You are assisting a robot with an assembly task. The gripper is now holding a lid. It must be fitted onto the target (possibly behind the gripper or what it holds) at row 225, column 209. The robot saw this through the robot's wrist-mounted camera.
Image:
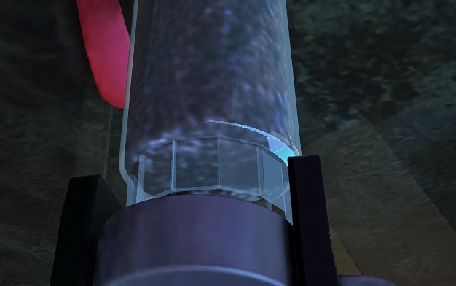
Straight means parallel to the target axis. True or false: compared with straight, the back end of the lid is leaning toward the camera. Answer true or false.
true
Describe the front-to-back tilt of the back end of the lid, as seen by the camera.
Leaning toward the camera
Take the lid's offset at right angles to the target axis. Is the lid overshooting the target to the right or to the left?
left
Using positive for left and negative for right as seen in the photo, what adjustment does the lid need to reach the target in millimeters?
-2.3 mm
